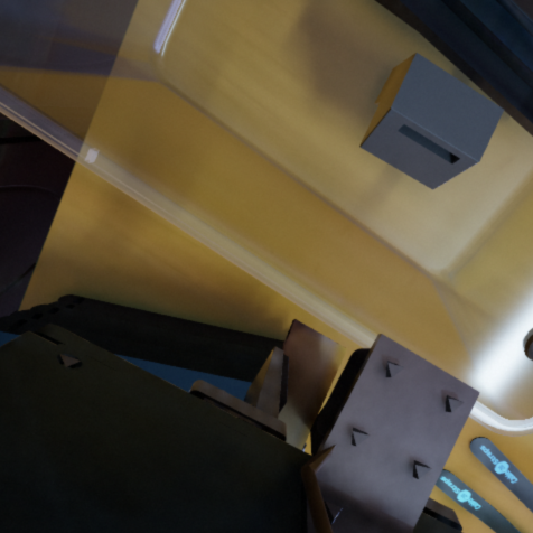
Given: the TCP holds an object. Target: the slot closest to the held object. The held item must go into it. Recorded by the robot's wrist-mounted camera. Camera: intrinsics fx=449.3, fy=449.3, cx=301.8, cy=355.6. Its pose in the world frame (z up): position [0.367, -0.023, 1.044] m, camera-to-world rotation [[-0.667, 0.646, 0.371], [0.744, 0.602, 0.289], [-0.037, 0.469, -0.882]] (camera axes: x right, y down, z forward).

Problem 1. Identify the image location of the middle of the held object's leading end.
(321, 332)
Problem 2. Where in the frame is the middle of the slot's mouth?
(428, 144)
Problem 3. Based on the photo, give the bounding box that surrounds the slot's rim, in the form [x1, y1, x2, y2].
[397, 124, 460, 164]
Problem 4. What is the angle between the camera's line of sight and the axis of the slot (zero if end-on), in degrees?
61.6 degrees
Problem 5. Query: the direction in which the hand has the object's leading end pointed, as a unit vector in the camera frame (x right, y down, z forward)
[0.39, -0.90, 0.18]
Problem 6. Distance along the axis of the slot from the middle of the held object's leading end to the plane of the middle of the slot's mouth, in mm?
105.7 mm
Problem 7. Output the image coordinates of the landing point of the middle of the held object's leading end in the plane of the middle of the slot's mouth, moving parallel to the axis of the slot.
(421, 118)
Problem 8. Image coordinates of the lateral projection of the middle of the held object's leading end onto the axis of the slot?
(336, 342)
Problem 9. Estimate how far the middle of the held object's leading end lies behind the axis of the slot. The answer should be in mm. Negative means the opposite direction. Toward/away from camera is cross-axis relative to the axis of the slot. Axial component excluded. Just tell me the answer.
-17.3
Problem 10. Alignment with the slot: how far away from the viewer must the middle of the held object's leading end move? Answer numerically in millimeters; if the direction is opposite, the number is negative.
17.3
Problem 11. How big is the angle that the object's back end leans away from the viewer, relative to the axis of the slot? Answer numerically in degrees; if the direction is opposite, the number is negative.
-10.7
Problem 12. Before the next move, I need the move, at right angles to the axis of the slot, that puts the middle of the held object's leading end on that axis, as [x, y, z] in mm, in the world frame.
[3.3, 13.1, -13.5]
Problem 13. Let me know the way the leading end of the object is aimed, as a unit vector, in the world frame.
[-0.77, -0.20, -0.60]
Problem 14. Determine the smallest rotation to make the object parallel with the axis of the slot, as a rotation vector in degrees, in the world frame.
[-3, 11, 0]
